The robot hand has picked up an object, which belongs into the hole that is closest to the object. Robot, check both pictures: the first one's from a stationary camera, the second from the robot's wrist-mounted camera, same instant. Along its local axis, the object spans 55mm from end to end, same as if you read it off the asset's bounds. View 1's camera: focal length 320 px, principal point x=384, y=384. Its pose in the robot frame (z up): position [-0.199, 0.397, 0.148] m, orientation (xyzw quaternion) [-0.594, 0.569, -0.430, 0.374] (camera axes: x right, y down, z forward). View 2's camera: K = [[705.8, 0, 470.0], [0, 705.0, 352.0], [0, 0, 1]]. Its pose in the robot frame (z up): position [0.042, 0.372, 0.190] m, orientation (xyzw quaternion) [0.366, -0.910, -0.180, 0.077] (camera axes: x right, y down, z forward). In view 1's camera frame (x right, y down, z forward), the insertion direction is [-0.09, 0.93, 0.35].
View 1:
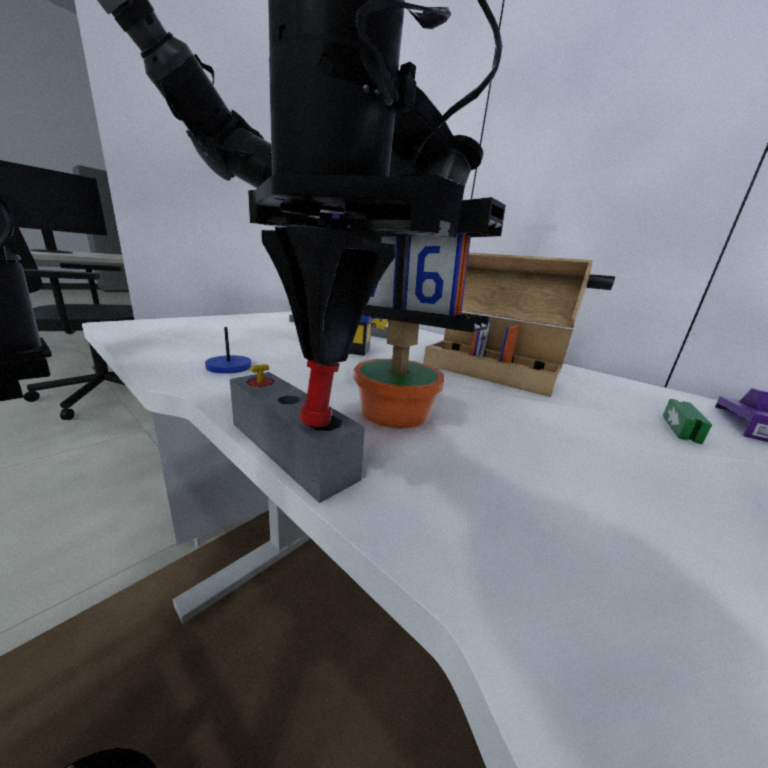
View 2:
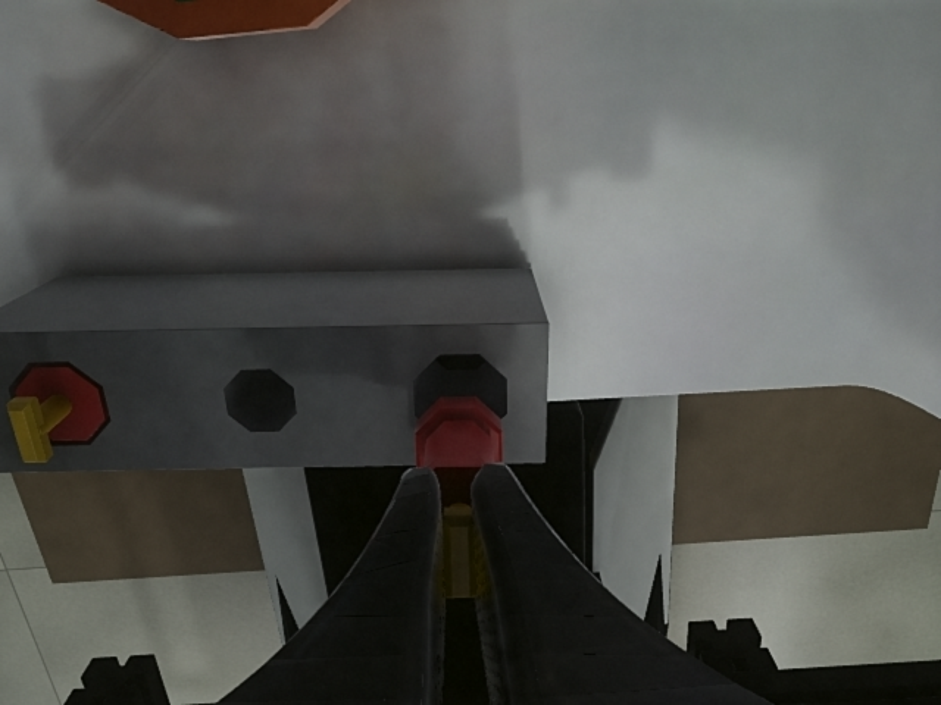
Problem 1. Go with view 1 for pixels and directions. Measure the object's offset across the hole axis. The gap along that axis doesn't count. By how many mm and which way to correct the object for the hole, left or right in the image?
6.6 mm right
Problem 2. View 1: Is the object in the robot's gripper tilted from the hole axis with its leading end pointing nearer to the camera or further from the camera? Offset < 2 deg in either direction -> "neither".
Nearer
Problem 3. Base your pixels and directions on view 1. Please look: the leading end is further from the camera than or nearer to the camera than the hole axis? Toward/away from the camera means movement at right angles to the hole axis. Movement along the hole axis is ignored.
Nearer
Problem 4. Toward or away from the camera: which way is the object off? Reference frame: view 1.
Toward the camera
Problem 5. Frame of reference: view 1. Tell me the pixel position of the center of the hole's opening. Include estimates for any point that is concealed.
x=325, y=422
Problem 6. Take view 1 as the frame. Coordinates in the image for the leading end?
x=315, y=421
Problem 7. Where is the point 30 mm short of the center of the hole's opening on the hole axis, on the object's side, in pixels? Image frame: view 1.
x=326, y=380
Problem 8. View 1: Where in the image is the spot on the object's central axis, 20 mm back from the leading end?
x=319, y=392
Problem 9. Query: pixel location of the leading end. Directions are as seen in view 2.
x=459, y=434
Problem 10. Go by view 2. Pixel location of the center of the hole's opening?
x=460, y=397
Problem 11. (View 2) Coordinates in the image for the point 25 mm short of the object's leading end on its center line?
x=459, y=480
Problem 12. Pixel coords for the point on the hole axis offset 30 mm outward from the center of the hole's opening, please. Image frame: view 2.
x=459, y=467
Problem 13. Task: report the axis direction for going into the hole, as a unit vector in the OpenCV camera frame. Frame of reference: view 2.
[-0.01, -0.38, 0.92]
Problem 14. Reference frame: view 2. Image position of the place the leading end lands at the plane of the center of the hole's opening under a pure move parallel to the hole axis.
x=459, y=427
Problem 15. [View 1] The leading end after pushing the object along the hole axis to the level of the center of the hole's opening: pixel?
x=315, y=425
